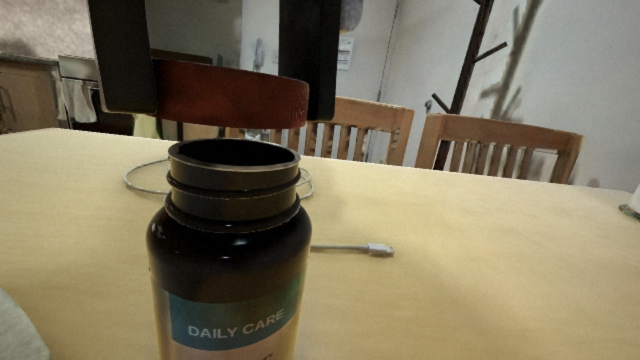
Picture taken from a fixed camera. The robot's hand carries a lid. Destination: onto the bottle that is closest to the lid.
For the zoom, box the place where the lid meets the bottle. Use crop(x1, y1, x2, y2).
crop(50, 0, 310, 260)
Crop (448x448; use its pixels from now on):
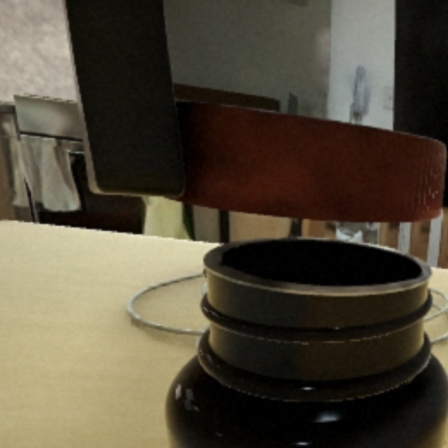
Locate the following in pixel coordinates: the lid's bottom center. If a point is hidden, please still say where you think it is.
(310, 199)
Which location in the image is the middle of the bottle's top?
(326, 258)
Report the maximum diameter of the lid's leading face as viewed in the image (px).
292 px
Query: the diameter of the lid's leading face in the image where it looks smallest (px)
32 px
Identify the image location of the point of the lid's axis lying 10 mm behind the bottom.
(311, 130)
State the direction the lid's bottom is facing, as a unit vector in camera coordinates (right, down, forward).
[-0.13, 0.94, 0.32]
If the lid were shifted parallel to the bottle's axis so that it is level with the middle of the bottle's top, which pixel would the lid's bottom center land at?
(309, 256)
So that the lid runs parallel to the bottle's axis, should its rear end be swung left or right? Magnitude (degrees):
0°
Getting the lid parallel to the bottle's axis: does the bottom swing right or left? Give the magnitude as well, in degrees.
0°
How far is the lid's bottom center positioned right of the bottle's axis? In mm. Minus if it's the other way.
-2.6
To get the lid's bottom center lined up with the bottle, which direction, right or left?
Right
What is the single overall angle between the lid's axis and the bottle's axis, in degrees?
0°
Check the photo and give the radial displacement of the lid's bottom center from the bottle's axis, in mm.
2.6 mm
